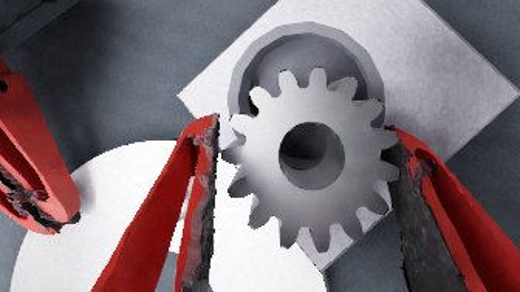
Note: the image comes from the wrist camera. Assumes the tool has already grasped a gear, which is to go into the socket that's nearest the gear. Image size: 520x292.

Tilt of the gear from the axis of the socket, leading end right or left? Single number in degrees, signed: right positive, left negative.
-10
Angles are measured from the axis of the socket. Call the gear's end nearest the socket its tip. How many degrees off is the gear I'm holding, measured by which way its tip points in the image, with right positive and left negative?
-10°
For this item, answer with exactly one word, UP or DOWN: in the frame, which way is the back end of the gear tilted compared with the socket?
UP
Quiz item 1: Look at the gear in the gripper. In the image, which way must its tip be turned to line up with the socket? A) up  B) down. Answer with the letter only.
A
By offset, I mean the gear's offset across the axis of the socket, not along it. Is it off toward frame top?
No
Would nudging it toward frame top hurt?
No
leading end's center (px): x=301, y=144
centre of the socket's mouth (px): x=303, y=99
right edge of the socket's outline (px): x=373, y=99
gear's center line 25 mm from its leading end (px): x=311, y=155
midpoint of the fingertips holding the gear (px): x=304, y=131
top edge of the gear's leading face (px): x=300, y=74
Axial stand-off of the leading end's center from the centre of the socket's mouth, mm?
Unclear when looking along the axis: probably 5 to 18 mm. A look from the side would settle it.
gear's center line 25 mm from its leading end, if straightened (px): x=293, y=160
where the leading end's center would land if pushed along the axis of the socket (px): x=303, y=141
